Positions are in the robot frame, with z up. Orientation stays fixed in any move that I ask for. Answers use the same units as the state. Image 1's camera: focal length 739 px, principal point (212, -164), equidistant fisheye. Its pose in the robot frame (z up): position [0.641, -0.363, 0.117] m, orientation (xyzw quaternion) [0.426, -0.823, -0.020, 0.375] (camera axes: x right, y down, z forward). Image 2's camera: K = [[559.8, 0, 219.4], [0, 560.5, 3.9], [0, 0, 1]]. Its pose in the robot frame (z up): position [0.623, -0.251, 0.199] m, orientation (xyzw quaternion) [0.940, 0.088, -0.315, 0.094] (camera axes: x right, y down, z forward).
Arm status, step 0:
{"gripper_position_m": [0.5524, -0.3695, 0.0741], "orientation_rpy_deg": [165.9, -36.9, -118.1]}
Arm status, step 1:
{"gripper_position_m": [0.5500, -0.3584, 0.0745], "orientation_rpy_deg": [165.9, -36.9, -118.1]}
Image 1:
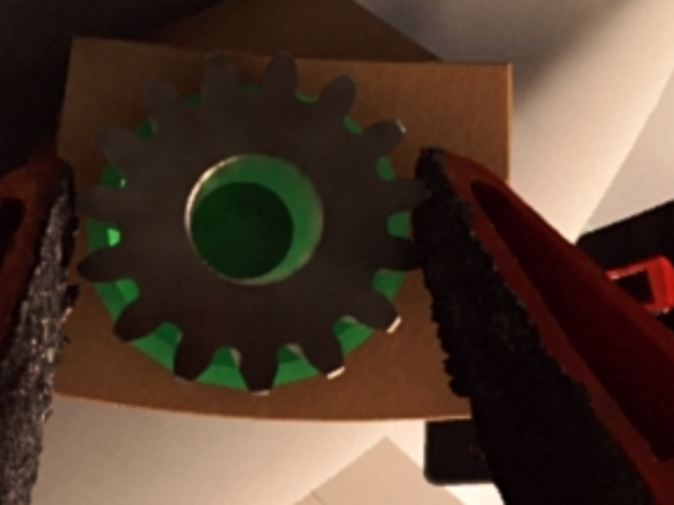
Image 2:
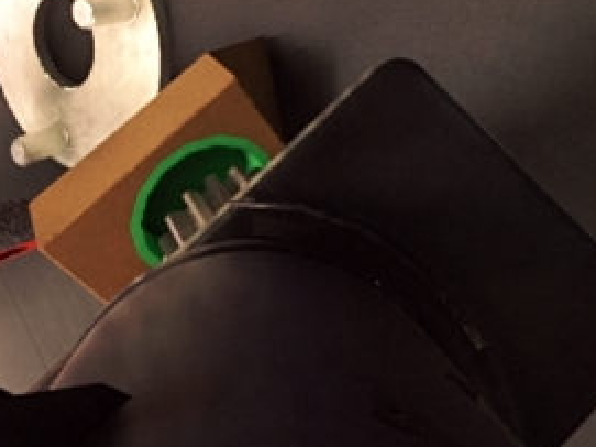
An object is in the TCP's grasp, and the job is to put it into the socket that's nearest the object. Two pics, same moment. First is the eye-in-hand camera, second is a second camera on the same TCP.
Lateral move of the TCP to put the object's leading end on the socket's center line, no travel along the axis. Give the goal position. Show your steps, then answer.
Now at [0.5500, -0.3584, 0.0745]
Move by [-0.0010, 0.0006, 0.0019]
x: 0.5500 - 0.0010 = 0.5490
y: -0.3584 + 0.0006 = -0.3578
z: 0.0745 + 0.0019 = 0.0764
So: [0.5490, -0.3578, 0.0764]
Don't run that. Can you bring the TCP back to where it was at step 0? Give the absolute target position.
[0.5524, -0.3695, 0.0741]
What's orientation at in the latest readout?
[165.9, -36.9, -118.1]
